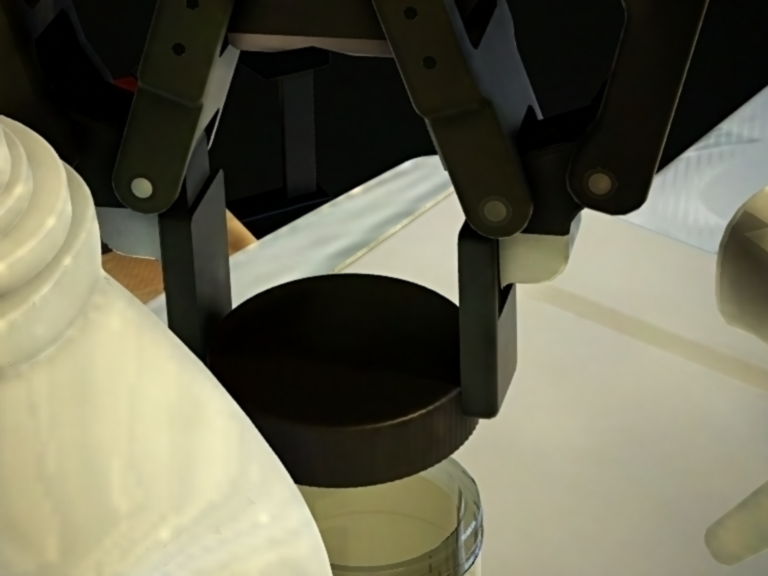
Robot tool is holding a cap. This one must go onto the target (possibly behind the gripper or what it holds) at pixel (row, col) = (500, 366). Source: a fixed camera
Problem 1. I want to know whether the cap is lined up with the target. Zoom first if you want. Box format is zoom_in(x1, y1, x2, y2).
zoom_in(100, 146, 530, 576)
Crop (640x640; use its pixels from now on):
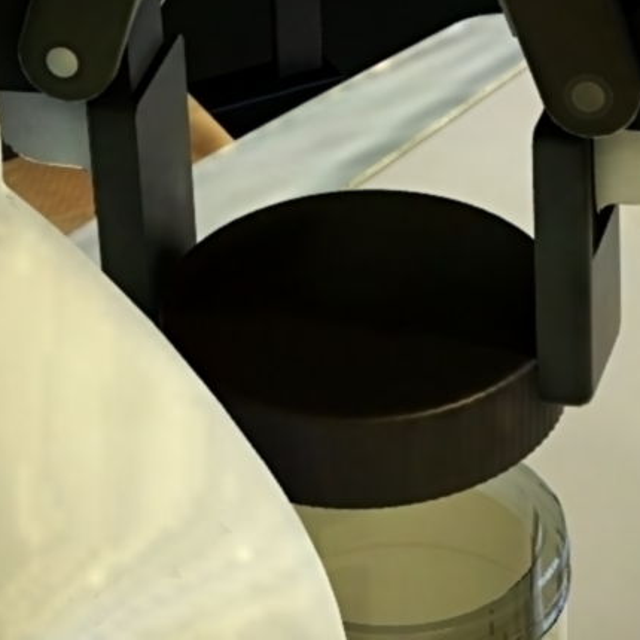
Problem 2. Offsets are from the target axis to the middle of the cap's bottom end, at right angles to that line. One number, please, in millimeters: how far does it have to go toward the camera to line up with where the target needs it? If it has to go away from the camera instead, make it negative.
-10.5 mm
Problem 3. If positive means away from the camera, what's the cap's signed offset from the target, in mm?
-10.5 mm
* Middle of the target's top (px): (396, 527)
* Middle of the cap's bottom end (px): (365, 384)
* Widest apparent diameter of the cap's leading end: 411 px
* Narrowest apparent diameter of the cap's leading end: 242 px
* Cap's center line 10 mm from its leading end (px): (361, 318)
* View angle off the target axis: 51.9°
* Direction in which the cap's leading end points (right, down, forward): [0.03, 0.83, 0.55]
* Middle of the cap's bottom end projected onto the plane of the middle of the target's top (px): (371, 578)
